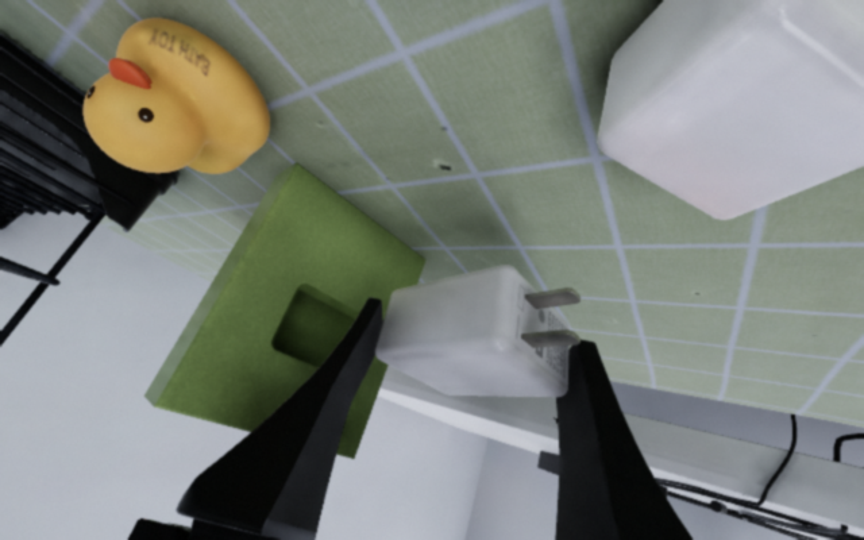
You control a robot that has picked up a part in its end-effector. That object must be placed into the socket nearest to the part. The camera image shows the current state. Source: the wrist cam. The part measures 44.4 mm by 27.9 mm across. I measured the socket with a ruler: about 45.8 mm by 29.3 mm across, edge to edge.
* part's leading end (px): (418, 344)
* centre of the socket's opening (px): (331, 334)
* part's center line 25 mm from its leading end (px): (470, 339)
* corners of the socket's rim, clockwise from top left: (301, 280), (382, 325), (359, 384), (268, 347)
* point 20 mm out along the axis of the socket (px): (356, 336)
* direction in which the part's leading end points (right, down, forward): [-0.75, 0.19, 0.63]
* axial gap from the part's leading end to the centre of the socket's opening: 37.2 mm
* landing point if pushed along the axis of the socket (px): (366, 339)
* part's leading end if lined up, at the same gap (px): (382, 338)
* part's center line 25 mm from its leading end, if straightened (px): (466, 348)
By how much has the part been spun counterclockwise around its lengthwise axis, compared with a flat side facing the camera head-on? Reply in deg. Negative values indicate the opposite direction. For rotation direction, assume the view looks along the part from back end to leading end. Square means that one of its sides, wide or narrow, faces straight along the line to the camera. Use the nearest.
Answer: -26.1
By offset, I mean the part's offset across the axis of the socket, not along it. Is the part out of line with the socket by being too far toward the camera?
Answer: No
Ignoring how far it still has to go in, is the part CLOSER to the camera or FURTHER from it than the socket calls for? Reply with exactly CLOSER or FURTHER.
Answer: FURTHER
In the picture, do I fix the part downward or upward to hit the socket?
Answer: Fix it upward in the picture.
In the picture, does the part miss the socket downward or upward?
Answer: It misses downward in the picture.
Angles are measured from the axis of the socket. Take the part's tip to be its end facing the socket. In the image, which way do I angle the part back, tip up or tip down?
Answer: Tip up
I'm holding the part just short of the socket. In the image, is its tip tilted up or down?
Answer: Down
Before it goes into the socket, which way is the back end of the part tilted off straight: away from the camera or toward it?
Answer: The back end is tilted 5.1° away from the camera.
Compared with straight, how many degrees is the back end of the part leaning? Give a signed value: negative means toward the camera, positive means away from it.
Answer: +5.1°
